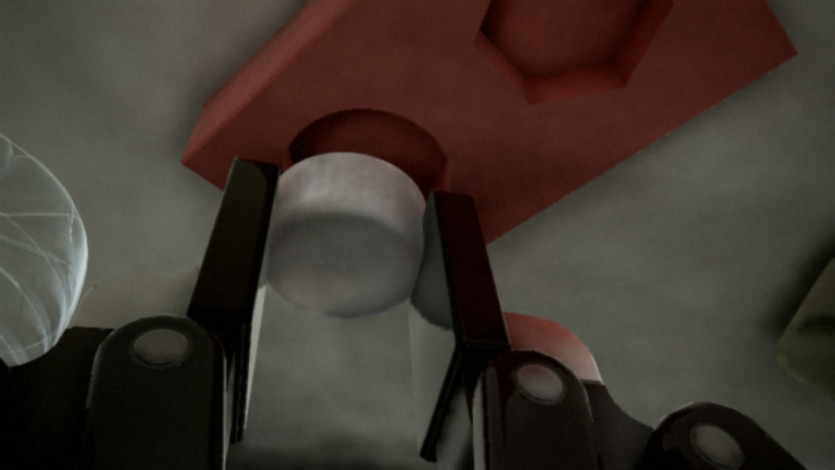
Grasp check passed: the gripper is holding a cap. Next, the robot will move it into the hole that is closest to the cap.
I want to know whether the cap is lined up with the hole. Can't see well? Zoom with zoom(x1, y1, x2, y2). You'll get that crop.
zoom(180, 20, 550, 390)
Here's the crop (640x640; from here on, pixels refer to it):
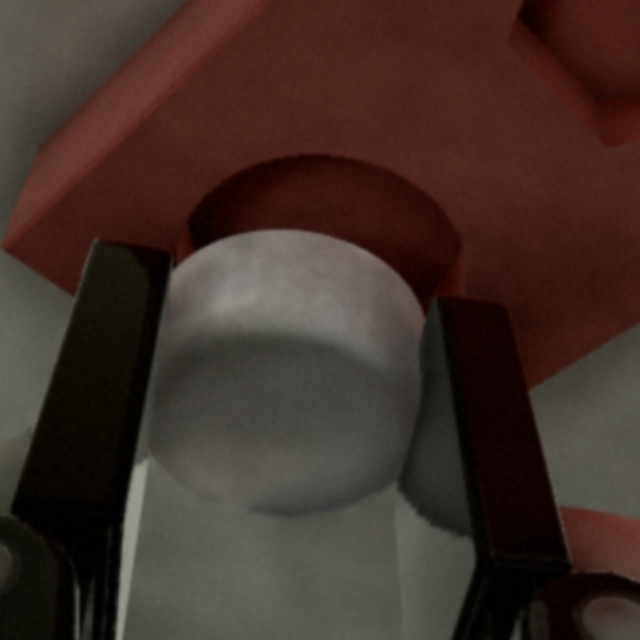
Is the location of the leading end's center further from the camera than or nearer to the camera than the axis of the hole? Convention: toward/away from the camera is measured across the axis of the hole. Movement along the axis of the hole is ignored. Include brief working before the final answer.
Leading end at (290, 338), hole at (321, 275)
Gap along the axis ≈ 5.2 mm
Pushed straight in, it lands at (293, 304)
Its miss has a component of 31.6 px further from the camera
Scale that way ≈ 7.43 px/mm
Offset = 31.6 / 7.43 = 4.3 mm
=> further
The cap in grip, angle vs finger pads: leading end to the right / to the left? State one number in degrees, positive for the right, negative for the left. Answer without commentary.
2
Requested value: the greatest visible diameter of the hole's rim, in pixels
289 px
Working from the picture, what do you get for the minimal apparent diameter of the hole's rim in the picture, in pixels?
221 px
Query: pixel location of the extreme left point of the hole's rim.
(176, 259)
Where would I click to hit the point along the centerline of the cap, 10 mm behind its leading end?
(281, 410)
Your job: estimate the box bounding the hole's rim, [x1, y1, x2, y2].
[177, 154, 465, 377]
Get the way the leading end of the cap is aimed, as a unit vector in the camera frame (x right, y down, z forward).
[0.01, -0.70, 0.72]
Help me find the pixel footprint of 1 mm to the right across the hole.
9.9
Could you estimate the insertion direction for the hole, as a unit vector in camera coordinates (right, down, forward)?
[0.00, -0.70, 0.71]
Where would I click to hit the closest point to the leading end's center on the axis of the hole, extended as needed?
(318, 309)
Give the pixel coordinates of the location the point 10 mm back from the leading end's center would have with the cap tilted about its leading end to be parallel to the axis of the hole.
(281, 411)
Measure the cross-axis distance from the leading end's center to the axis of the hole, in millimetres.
4.9 mm
